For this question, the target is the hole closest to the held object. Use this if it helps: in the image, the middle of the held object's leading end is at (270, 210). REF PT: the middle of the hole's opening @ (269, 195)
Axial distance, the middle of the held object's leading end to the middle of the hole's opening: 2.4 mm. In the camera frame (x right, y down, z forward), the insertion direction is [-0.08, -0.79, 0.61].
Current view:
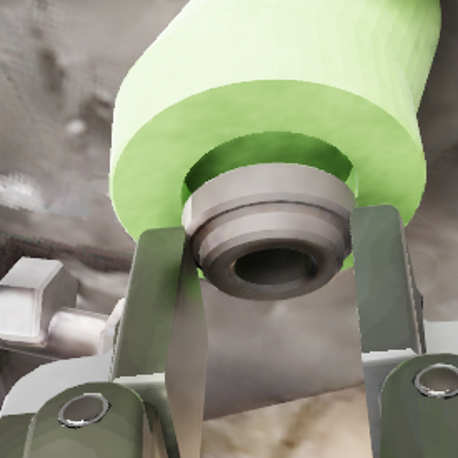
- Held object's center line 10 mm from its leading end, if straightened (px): (273, 265)
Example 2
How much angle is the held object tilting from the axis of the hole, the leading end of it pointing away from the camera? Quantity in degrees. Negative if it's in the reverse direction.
-8
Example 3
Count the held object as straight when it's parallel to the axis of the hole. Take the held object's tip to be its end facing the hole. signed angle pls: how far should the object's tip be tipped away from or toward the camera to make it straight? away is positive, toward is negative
+8°
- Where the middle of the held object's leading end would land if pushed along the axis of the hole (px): (269, 197)
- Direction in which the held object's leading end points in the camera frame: [-0.07, -0.86, 0.50]
